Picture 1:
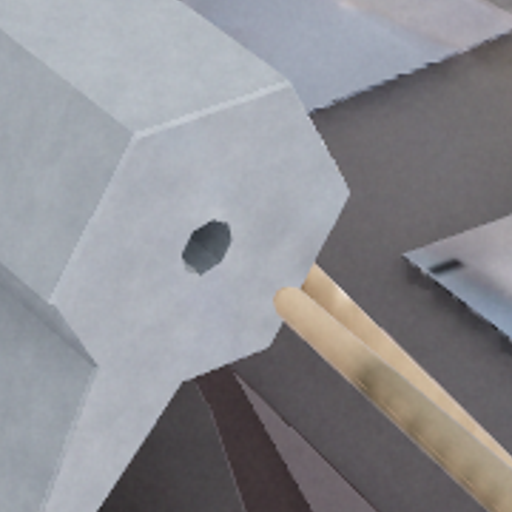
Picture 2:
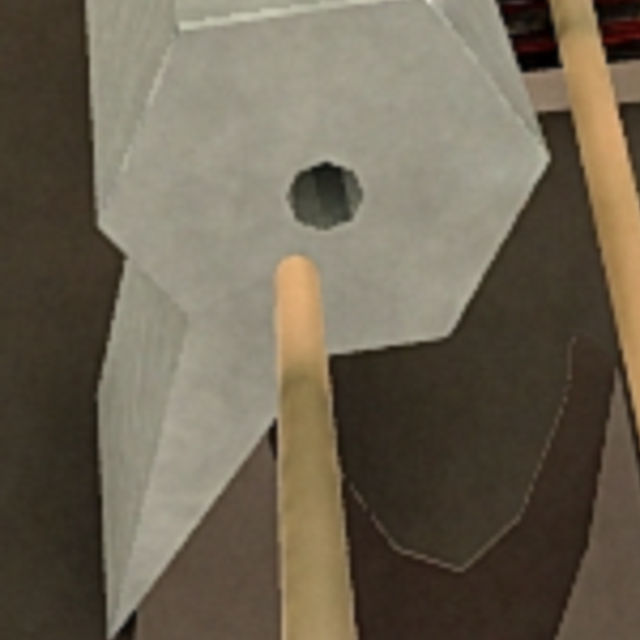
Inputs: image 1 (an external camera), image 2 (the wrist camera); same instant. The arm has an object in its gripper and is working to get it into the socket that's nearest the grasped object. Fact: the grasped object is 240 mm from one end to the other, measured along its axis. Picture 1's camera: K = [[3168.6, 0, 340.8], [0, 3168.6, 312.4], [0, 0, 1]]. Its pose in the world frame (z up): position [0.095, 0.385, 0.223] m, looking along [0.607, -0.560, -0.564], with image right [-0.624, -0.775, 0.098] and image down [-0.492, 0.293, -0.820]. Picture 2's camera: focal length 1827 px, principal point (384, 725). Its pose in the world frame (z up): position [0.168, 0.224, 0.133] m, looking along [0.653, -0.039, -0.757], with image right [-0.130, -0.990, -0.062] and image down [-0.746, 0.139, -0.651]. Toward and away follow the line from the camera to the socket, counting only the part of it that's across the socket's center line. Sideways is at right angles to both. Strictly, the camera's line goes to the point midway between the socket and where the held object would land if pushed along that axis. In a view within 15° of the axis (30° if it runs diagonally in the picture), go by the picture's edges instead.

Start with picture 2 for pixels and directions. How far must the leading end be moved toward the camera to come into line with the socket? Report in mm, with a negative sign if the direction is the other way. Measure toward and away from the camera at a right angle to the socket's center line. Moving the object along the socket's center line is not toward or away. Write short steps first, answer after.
Picture 2: leading end at (296, 266), socket at (325, 196)
Picture 1: leading end at (281, 296), socket at (207, 247)
Let g be the gap along the axis, d the offset away from picture 2's camera, and s the offset to the right in picture 2
s ≈ -3.2 mm
In picture 2 it looks 4.4 mm out along the axis: 0.55 g + 0.84 d + 0.02 s = 4.4
In picture 1 it looks 8.5 mm out along the axis: 0.77 g + 0.49 d + 0.42 s = 8.5
Solving: g = 16.1 mm, d = -5.2 mm
So: -5.2
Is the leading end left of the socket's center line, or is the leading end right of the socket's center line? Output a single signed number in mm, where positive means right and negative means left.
-3.2
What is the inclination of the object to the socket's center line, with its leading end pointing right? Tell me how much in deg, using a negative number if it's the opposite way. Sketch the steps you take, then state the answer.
Leading end at (296, 266)
30 mm back along its center line: (313, 543)
If it were straight, that would be at (342, 542)
The difference has a component of 29.2 px left
At about 15.82 px/mm, that's 29.2 / 15.82 = 1.8 mm
Its back end leans asin(1.8 / 30) = 3° that way, so its leading end points right
So: 3
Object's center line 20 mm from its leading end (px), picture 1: (405, 405)
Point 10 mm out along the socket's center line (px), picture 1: (268, 296)
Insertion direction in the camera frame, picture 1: [-0.62, -0.49, 0.61]
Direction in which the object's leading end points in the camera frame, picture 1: [-0.58, -0.50, 0.64]
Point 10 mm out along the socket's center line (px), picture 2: (339, 267)
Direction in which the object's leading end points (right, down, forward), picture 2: [-0.07, -0.75, 0.66]
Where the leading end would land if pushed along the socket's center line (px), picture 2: (276, 149)
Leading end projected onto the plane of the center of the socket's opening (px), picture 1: (181, 216)
